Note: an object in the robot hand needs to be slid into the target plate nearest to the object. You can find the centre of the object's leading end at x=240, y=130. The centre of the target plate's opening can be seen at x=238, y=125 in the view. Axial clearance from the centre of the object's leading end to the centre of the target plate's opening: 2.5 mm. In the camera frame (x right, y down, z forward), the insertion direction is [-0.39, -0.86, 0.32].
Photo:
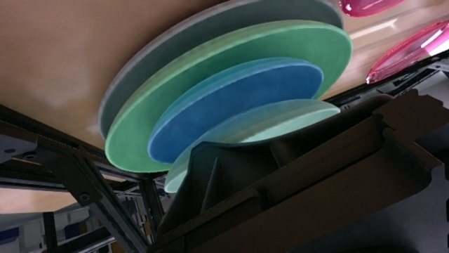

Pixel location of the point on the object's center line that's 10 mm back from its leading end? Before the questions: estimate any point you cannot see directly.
x=243, y=138

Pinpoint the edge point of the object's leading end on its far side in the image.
x=244, y=140

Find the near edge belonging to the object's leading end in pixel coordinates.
x=232, y=114

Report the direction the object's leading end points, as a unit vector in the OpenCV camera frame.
[-0.39, -0.87, 0.31]

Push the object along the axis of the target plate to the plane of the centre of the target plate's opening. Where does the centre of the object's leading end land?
x=239, y=128

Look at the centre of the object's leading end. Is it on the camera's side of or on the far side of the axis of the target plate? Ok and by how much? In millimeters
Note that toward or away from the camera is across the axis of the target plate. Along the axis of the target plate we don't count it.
Can't tell exactly from this view: probably between 1.0 mm to the far side and 18.0 mm to the far side. A closer look or another angle would help.
